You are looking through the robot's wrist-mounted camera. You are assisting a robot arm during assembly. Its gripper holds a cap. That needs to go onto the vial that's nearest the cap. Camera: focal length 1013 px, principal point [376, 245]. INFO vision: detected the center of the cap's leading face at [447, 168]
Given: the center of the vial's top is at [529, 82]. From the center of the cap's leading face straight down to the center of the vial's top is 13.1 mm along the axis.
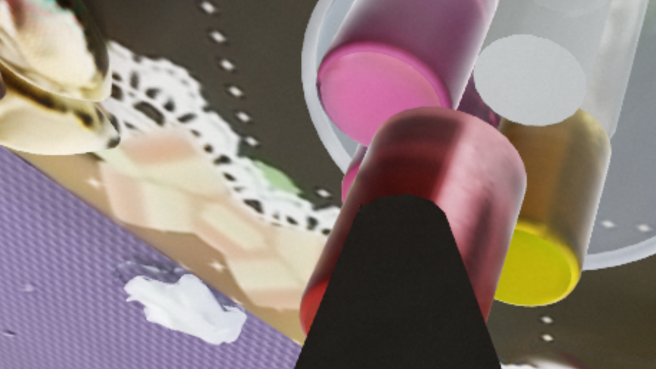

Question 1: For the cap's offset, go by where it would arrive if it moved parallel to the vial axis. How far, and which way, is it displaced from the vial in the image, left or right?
5.0 mm left
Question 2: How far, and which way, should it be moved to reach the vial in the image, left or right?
5.0 mm right
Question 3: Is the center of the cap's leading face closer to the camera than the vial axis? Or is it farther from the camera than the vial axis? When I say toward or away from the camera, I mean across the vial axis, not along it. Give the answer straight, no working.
farther
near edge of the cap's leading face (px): [466, 112]
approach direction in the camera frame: [0.30, -0.73, 0.62]
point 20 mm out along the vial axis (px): [485, 211]
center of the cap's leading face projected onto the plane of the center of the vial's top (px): [477, 89]
